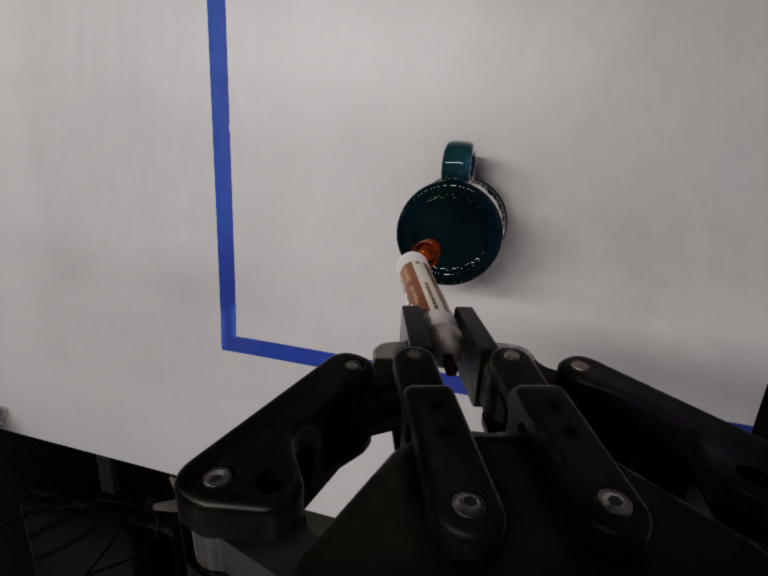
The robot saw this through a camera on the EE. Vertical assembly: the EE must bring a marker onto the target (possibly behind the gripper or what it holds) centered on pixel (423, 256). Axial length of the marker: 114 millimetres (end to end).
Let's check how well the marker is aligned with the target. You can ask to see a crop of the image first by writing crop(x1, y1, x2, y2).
crop(350, 210, 450, 310)
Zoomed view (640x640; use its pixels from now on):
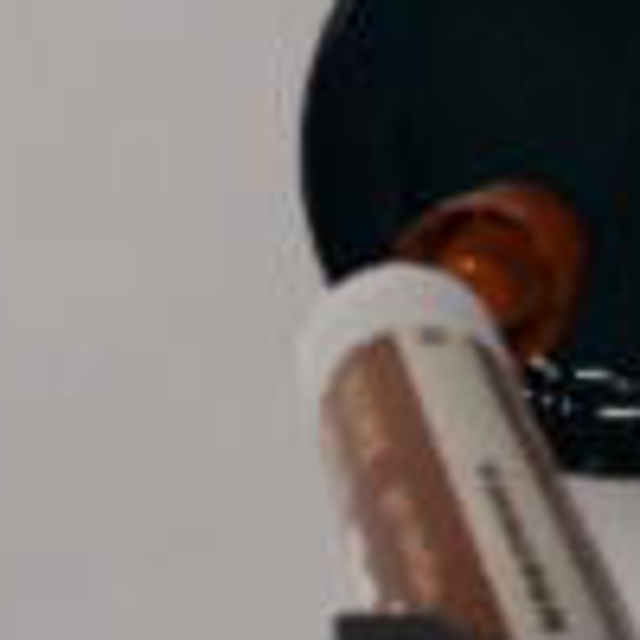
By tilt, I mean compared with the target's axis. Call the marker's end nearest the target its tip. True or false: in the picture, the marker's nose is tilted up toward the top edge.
True
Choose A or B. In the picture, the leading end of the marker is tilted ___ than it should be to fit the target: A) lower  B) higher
B
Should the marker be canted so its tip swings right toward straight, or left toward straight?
Right
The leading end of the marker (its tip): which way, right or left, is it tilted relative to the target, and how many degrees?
Left, 18°
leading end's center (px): x=397, y=358
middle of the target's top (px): x=468, y=300
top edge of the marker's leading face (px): x=399, y=262
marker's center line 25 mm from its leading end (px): x=433, y=454
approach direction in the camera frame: [0.26, -0.26, 0.93]
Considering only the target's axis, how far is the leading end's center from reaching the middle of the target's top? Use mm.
Can't tell exactly from nearly end-on: probably 17 to 46 mm. A side view would settle it.
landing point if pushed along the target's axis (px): x=450, y=302
